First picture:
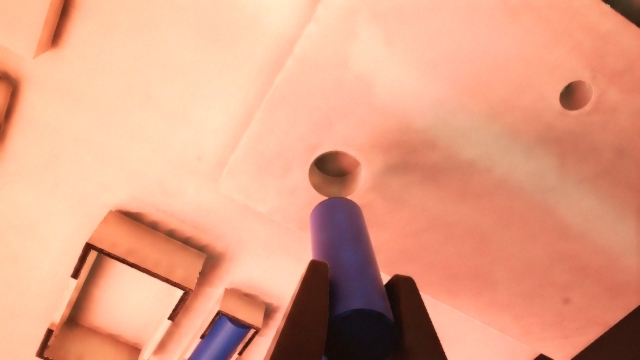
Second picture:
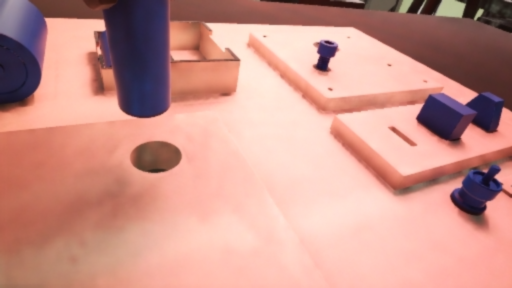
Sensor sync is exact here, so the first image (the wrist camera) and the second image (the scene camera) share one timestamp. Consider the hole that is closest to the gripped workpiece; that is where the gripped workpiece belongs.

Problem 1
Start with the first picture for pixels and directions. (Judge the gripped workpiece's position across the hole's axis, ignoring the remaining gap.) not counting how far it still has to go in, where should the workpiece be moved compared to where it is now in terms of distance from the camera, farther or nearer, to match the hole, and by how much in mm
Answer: nearer, 3.6 mm
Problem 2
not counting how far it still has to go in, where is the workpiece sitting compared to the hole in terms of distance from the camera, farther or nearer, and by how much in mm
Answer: farther, 3.6 mm
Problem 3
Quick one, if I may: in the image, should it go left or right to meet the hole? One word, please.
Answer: left
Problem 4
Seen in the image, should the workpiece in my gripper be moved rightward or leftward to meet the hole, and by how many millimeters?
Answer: Leftward, 0.6 mm
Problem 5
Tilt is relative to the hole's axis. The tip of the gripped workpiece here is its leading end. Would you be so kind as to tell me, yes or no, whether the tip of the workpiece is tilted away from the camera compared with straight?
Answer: Yes
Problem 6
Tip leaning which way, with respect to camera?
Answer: Away from the camera.
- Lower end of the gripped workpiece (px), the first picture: [336, 220]
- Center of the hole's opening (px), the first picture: [336, 175]
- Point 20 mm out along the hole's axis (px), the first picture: [334, 210]
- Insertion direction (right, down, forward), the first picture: [0.05, -0.50, 0.87]
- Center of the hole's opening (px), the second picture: [156, 155]
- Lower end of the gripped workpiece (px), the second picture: [145, 102]
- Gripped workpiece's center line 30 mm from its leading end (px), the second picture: [136, 7]
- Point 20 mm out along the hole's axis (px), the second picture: [154, 106]
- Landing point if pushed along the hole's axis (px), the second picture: [147, 151]
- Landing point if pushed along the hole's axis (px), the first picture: [337, 185]
